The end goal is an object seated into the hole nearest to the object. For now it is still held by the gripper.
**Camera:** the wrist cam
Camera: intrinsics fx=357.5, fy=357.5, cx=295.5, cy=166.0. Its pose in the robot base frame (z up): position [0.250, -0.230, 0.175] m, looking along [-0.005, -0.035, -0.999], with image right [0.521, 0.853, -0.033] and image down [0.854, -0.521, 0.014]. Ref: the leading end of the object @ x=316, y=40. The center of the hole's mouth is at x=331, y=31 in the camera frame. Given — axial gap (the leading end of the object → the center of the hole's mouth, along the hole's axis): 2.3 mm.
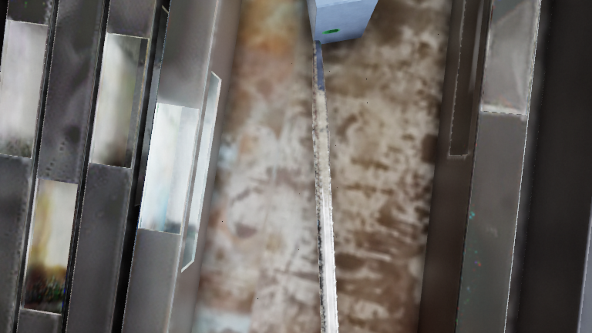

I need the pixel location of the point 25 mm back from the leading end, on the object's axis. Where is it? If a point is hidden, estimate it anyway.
x=319, y=89

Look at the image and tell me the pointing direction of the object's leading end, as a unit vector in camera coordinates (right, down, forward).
[-0.02, -0.94, 0.34]

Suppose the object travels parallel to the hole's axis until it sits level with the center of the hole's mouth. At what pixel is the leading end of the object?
x=315, y=35

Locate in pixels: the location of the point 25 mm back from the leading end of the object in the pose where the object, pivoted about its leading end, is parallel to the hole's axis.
x=325, y=95

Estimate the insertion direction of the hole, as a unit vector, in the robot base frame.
[-0.93, 0.38, 0.00]

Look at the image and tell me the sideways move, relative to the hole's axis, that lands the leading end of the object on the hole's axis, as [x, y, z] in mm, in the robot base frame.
[2.6, 6.3, 2.0]

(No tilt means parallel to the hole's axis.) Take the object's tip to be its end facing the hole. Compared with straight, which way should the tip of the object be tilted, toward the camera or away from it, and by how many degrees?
Toward the camera, 21.2°

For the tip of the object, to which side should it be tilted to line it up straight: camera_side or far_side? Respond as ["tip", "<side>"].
["tip", "camera_side"]

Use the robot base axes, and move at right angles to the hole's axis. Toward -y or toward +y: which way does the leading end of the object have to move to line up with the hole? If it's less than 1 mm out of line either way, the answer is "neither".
+y

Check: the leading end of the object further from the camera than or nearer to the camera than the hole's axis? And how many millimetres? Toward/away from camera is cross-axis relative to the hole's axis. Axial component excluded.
1.3 mm further

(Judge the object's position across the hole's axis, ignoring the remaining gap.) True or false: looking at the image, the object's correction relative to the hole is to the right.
True

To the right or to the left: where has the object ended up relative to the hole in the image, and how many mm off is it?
To the left, 7.0 mm

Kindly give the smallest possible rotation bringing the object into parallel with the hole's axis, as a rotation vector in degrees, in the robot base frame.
[8, 19, 7]
